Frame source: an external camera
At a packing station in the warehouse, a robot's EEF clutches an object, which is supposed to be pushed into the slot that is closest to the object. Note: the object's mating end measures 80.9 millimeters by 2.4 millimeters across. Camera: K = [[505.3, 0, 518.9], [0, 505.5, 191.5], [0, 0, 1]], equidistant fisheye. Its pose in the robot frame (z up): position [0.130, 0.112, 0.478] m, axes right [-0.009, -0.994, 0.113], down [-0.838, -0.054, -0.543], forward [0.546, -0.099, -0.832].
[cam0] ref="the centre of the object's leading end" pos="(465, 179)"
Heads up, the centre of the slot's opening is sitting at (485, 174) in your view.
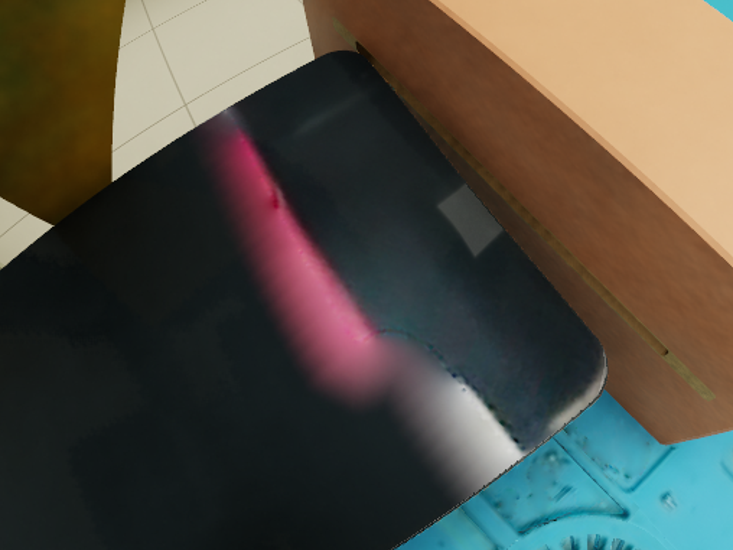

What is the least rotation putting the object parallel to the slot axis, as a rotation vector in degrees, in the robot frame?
[3, 3, 4]
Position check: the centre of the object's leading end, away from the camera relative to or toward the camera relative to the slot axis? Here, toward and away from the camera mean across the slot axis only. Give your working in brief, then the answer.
Leading end at (465, 179), slot at (485, 174)
Gap along the axis ≈ 3.0 mm
Pushed straight in, it lands at (479, 169)
Its miss has a component of 2.4 px away from the camera
Scale that way ≈ 2.45 px/mm
Offset = 2.4 / 2.45 = 1.0 mm
Answer: Away
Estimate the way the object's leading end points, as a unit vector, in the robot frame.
[0.62, -0.78, 0.06]
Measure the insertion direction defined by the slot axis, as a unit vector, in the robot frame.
[0.68, -0.73, 0.00]
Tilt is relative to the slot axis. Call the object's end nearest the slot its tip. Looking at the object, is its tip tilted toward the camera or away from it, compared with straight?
toward
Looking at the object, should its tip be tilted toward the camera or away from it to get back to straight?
away
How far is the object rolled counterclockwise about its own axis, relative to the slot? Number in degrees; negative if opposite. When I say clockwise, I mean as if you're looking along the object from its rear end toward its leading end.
-1
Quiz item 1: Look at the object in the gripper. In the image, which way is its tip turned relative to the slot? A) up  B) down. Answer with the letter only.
B
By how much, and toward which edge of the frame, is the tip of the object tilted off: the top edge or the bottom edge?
2° toward the bottom edge
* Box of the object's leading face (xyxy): [360, 48, 613, 356]
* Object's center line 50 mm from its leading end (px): (208, 344)
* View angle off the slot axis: 66°
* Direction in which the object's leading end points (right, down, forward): [0.78, -0.51, 0.36]
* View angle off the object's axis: 73°
